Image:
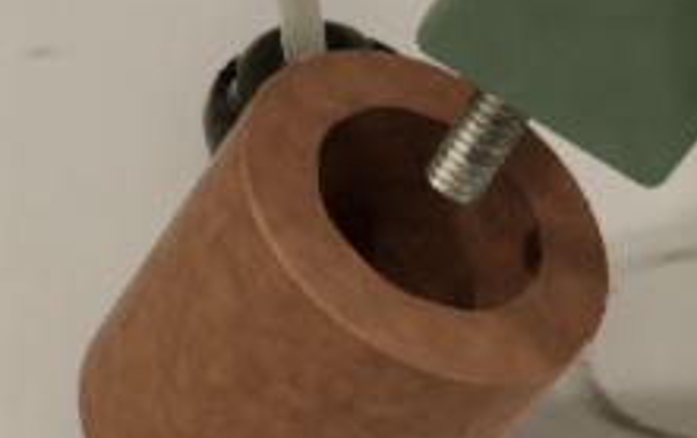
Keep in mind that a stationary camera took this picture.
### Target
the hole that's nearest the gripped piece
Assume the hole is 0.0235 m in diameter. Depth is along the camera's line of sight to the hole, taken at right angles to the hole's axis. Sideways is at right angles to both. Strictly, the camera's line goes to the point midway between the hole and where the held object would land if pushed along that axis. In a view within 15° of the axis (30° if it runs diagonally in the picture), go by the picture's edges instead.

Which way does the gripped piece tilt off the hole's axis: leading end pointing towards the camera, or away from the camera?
towards
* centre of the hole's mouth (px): [430, 205]
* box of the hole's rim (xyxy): [317, 105, 541, 311]
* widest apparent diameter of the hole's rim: 256 px
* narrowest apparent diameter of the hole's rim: 165 px
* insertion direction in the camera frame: [-0.41, 0.63, 0.66]
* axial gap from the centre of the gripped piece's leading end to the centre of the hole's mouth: 0.4 cm
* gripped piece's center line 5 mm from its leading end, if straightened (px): [480, 147]
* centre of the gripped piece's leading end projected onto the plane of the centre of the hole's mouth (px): [433, 207]
